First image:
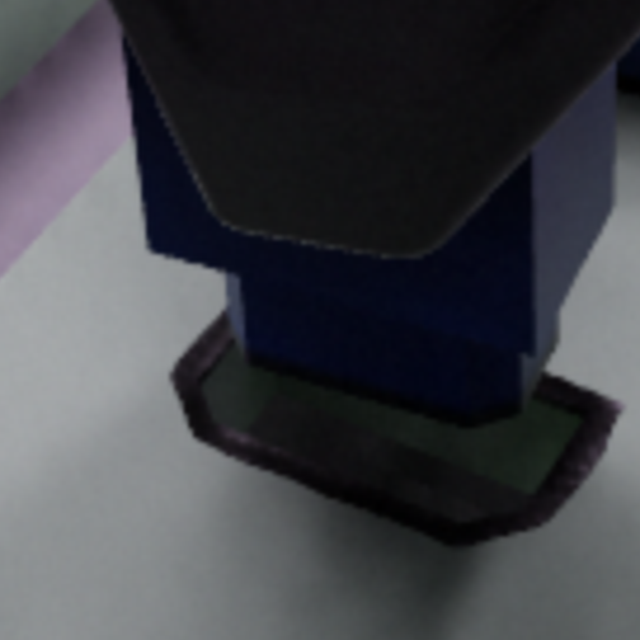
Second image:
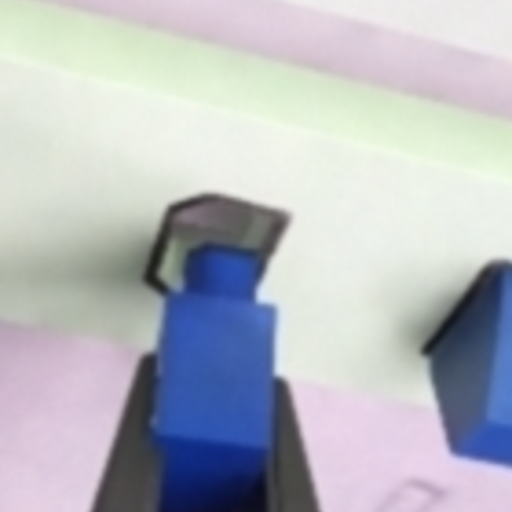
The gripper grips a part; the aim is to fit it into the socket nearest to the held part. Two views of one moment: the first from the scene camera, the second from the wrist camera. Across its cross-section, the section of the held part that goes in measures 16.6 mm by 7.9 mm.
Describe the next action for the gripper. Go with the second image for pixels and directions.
Turn the part 6° clockwise, as seen from its back end. Then push it straight in.
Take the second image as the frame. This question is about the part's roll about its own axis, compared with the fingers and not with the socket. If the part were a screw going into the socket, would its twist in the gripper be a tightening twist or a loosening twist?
It would be a loosening twist of 6 degrees.
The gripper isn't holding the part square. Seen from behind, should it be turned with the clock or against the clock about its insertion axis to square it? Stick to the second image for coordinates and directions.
It should be turned with the clock.
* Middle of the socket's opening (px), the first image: [378, 408]
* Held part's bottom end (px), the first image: [384, 348]
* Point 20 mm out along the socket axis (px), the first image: [368, 136]
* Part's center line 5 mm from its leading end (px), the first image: [380, 281]
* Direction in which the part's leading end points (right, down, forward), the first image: [0.18, 0.80, 0.57]
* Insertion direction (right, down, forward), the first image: [0.17, 0.79, 0.59]
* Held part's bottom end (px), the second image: [213, 286]
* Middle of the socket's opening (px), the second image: [211, 255]
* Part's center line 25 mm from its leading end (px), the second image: [198, 475]
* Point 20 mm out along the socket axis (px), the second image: [196, 401]
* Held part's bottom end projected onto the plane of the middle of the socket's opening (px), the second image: [216, 257]
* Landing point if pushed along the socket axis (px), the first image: [386, 402]
